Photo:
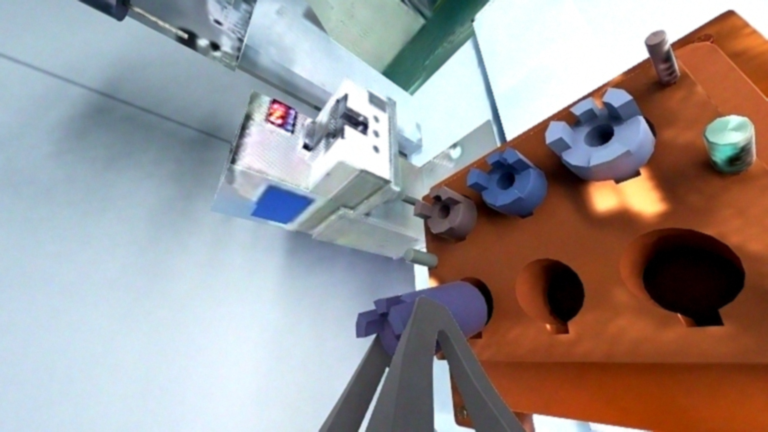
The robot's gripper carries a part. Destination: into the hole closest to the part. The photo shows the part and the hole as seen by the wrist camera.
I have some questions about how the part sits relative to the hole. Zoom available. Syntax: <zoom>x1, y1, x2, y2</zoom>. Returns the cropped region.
<zoom>340, 160, 560, 380</zoom>
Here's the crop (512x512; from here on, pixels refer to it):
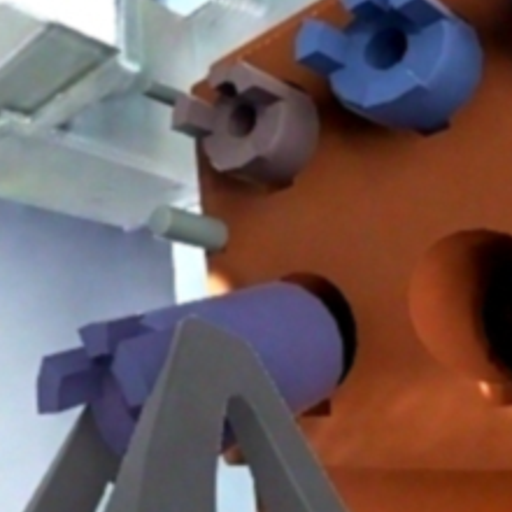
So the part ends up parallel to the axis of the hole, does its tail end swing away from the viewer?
Yes
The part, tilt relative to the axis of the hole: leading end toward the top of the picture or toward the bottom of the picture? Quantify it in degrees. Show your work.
Leading end at [286, 341]
50 mm back along its center line: [141, 394]
If it were straight, that would be at [122, 319]
The difference has a component of 70.4 px toward the bottom of the picture
At about 5.69 px/mm, that's 70.4 / 5.69 = 12.4 mm
Its tail end leans asin(12.4 / 50) = 14° that way, so its leading end points toward the top of the picture
Final answer: Up, 14°
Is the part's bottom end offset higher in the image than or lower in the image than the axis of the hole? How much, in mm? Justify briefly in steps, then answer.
Leading end at [286, 341], hole at [304, 341]
Gap along the axis ≈ 7.0 mm
Pushed straight in, it lands at [304, 343]
Its miss has a component of 2.4 px toward the bottom of the picture
Scale that way ≈ 4.32 px/mm
Offset = 2.4 / 4.32 = 0.6 mm
Final answer: Lower, 0.6 mm
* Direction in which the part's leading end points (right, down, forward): [0.72, 0.04, 0.69]
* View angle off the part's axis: 33°
